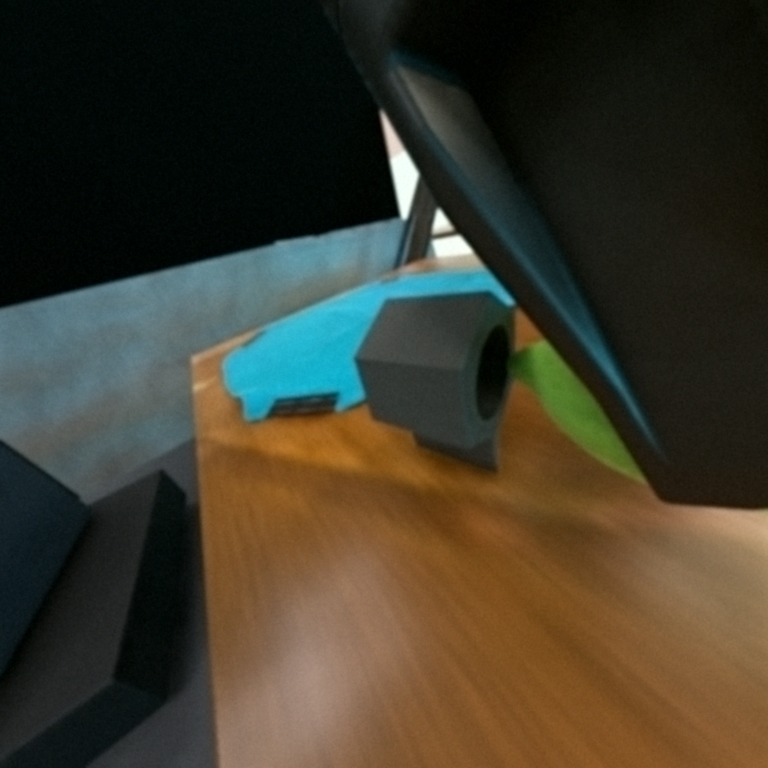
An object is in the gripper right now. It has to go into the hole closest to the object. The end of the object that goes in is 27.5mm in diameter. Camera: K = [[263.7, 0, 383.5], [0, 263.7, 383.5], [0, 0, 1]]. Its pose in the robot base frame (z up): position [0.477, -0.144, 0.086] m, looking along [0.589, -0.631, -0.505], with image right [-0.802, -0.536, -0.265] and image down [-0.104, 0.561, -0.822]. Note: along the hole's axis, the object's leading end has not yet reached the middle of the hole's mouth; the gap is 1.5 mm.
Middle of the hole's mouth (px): (494, 373)
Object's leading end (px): (506, 362)
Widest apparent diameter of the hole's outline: 98 px
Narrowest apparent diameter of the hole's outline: 31 px
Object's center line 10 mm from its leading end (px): (545, 367)
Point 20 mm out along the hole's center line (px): (579, 383)
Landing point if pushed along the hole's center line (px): (501, 362)

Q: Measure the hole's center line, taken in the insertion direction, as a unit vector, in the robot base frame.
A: [1.00, -0.07, 0.00]

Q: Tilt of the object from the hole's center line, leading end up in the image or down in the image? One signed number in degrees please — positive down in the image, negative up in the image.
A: -1.8

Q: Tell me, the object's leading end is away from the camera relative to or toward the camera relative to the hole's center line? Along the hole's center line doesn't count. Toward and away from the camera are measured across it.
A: Away

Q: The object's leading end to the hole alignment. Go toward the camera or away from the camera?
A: Toward

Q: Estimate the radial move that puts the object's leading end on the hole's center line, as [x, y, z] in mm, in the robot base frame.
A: [0.4, 6.3, -0.2]

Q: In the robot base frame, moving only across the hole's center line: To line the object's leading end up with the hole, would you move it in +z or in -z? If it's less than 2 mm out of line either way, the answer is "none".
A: none

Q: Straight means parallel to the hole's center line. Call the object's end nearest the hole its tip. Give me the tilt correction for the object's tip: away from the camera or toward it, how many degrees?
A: Away from the camera, 2.7°

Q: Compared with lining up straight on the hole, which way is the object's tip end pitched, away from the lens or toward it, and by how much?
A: Toward the lens, 2.7°
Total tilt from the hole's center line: 3.3 degrees
